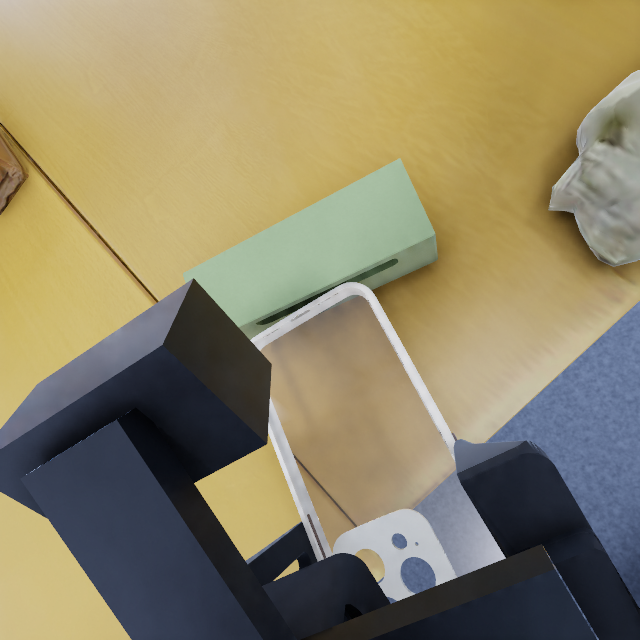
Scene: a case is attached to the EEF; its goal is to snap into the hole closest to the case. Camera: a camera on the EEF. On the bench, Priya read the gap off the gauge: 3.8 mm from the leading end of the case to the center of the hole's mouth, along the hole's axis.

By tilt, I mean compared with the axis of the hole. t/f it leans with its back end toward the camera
true

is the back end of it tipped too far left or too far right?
right

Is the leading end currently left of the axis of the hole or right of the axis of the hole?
left
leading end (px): (298, 312)
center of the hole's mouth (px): (325, 294)
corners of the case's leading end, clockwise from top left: (245, 340), (346, 278), (352, 283), (254, 343)
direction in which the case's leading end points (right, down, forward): [-0.41, -0.84, 0.36]
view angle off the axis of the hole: 77°
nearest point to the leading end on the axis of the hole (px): (328, 300)
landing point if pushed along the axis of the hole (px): (295, 305)
